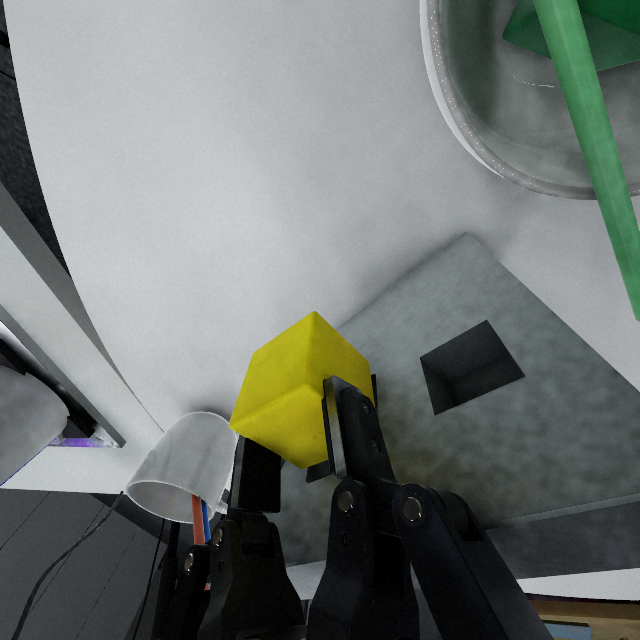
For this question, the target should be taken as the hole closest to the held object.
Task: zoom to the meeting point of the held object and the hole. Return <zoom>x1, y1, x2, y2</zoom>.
<zoom>210, 290, 430, 510</zoom>
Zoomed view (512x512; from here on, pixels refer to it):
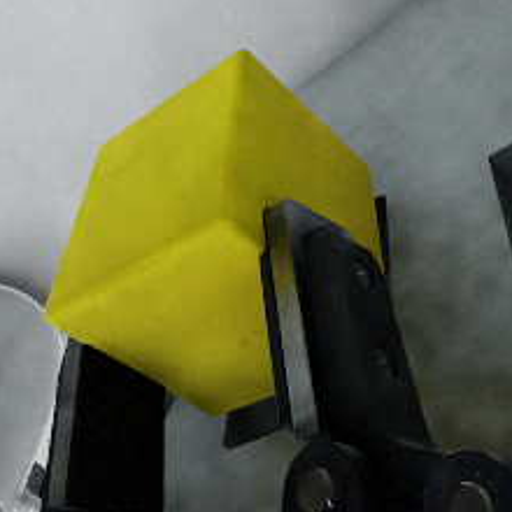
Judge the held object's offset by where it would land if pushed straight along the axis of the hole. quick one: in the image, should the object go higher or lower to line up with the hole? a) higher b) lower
b
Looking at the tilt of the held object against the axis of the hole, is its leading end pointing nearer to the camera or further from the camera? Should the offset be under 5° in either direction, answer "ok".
further
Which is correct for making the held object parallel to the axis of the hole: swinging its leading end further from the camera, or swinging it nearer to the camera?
nearer
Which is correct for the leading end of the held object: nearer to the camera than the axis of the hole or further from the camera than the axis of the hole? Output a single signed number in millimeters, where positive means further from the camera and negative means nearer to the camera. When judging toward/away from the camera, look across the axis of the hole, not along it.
0.0
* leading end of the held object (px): (297, 287)
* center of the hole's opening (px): (308, 315)
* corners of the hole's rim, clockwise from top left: (250, 271), (386, 191), (397, 384), (221, 454)
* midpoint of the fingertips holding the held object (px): (207, 262)
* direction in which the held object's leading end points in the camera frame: [0.66, 0.62, 0.43]
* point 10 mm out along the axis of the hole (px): (279, 294)
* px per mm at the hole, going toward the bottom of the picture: 4.3
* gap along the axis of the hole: 6.8 mm
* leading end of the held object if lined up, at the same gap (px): (288, 301)
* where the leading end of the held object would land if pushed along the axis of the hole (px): (317, 301)
